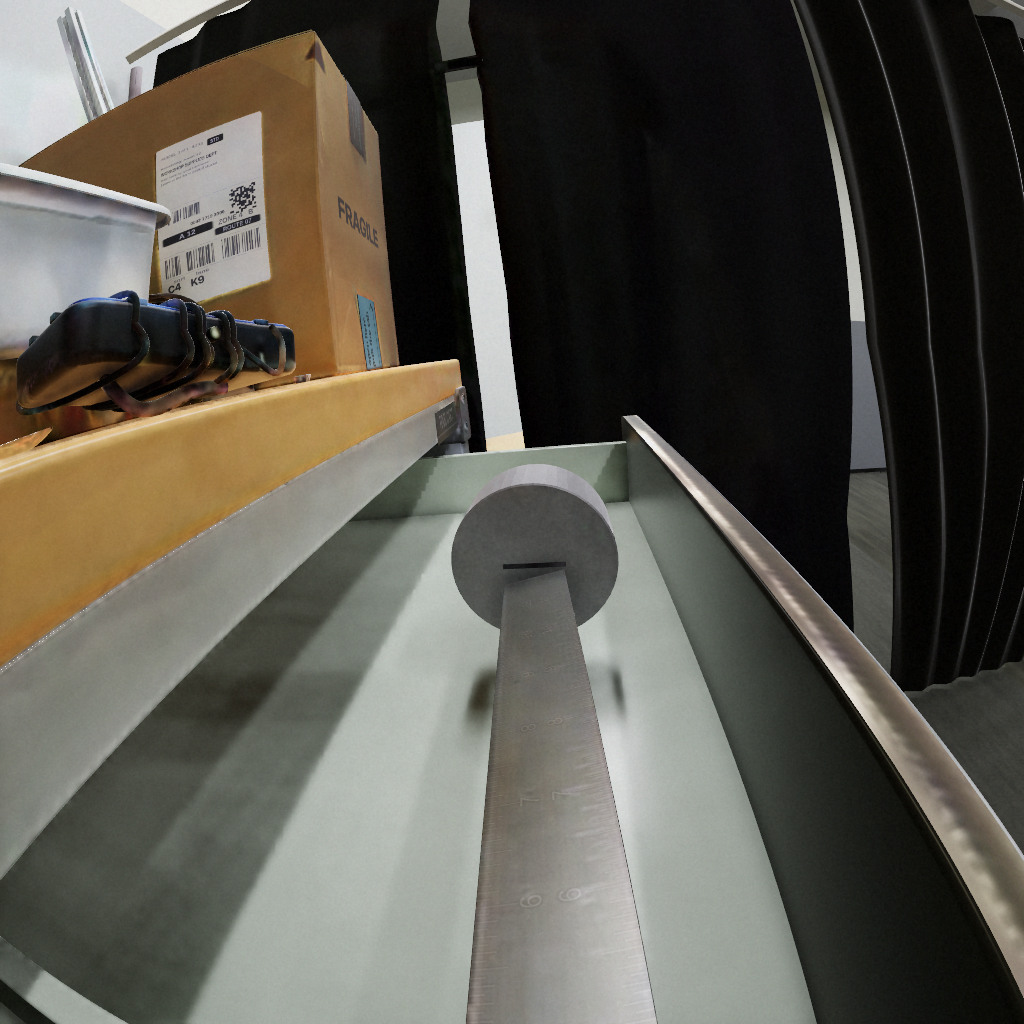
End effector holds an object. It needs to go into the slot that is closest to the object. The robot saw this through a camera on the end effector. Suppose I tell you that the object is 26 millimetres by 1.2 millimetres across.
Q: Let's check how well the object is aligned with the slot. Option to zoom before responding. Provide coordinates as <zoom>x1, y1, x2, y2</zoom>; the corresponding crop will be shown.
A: <zoom>420, 490, 630, 700</zoom>
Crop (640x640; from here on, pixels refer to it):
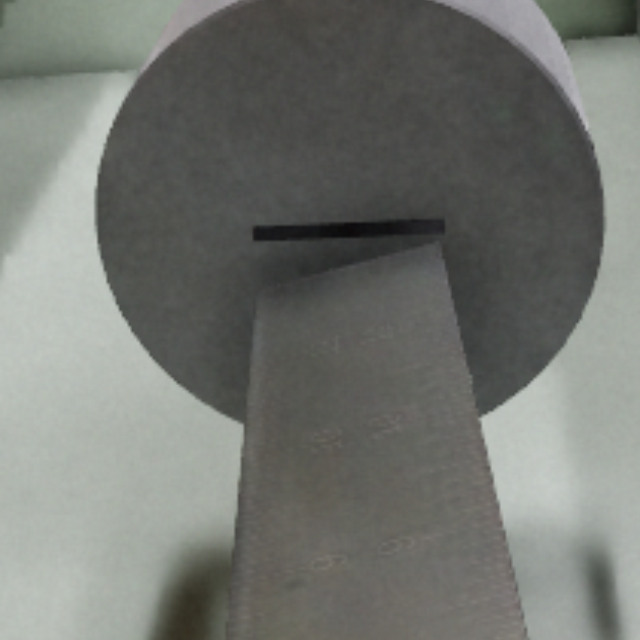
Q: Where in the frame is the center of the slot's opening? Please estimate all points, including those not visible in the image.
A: (347,230)
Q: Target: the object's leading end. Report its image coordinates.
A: (348,269)
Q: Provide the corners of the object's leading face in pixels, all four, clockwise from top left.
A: (255,289), (439,241), (441,248), (257,296)
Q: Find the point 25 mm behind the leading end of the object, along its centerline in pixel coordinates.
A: (352,340)
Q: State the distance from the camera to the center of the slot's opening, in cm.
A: 22.7 cm
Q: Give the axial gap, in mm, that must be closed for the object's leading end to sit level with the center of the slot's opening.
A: 8.7 mm
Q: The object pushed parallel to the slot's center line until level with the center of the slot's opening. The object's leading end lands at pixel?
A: (351,243)
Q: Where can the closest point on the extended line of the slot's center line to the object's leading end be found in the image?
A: (344,255)
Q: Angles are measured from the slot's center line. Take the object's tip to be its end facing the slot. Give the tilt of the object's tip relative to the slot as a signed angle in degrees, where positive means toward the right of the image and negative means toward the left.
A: -4°
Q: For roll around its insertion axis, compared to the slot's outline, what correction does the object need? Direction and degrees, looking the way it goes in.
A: Clockwise 11°
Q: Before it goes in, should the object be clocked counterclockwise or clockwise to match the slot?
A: clockwise
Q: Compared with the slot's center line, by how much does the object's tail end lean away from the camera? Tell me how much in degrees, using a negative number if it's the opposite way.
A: -5
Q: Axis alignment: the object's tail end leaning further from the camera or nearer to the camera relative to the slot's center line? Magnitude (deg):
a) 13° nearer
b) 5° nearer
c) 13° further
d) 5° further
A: b
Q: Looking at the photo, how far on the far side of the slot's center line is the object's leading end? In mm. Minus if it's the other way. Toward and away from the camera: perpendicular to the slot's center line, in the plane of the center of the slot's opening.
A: 2.0
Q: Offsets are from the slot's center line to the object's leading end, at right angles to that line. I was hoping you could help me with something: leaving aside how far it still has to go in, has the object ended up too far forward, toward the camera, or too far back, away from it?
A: back
